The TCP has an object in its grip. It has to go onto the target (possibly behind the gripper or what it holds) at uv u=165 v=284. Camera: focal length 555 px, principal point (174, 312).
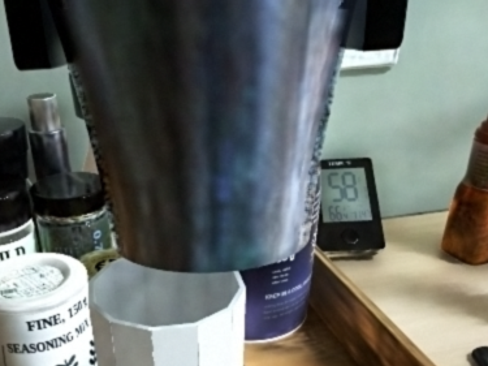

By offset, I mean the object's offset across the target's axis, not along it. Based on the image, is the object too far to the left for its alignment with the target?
No
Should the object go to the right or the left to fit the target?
It should go to the left.
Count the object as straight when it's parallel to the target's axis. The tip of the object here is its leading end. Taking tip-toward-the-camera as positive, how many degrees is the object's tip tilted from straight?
6 degrees
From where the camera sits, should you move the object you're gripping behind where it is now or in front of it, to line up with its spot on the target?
Behind
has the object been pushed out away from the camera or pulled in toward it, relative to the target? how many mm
pulled in toward the camera, 2.3 mm
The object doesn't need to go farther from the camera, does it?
Yes, it does.
